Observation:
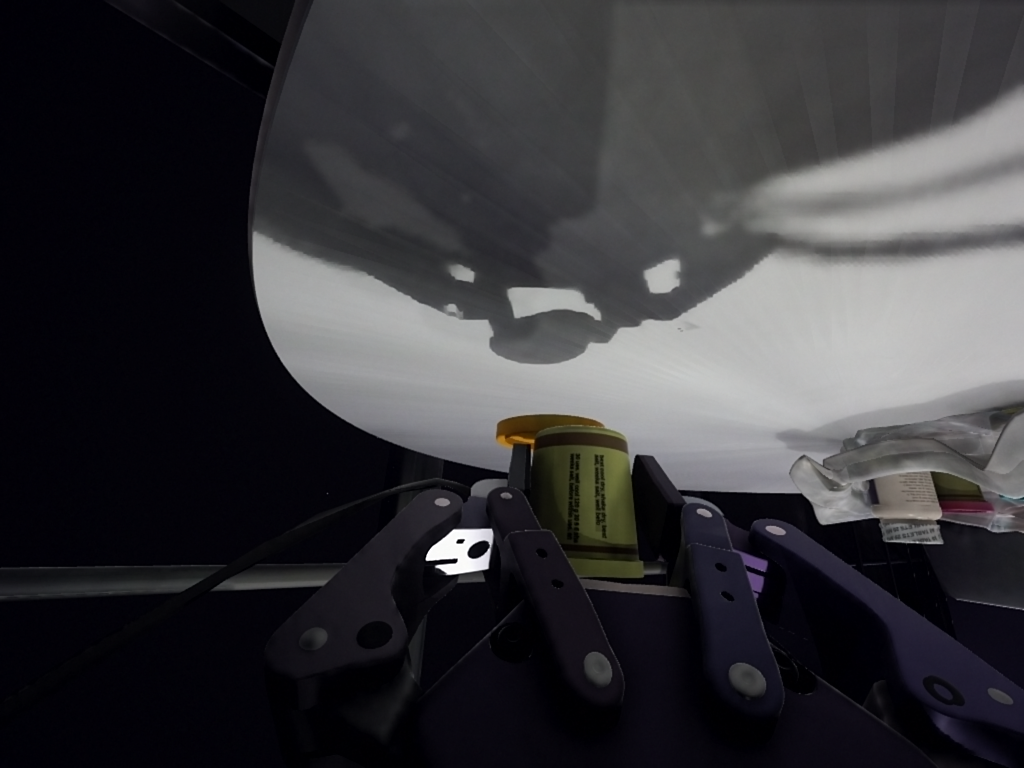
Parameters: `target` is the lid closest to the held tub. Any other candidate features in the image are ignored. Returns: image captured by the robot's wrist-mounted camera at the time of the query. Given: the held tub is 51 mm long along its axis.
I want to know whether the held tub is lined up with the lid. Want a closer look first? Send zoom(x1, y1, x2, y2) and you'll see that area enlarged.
zoom(430, 350, 780, 700)
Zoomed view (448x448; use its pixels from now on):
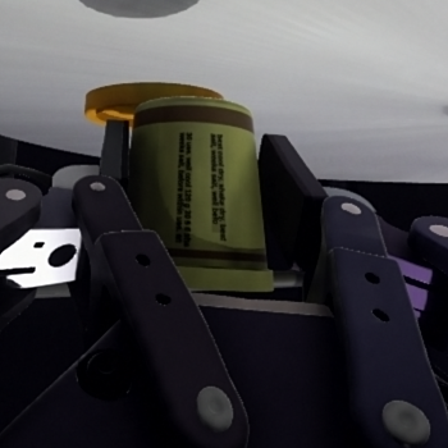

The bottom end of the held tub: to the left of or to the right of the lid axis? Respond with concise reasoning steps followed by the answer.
Leading end at (192, 110), lid at (153, 119)
Gap along the axis ≈ 0.8 mm
Pushed straight in, it lands at (192, 108)
Its miss has a component of 38.4 px to the right
Scale that way ≈ 2.94 px/mm
Offset = 38.4 / 2.94 = 13.1 mm
Answer: right

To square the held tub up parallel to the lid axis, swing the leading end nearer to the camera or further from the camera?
nearer
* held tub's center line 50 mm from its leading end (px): (191, 279)
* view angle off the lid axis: 79°
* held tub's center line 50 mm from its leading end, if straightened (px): (192, 279)
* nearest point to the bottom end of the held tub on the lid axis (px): (153, 121)
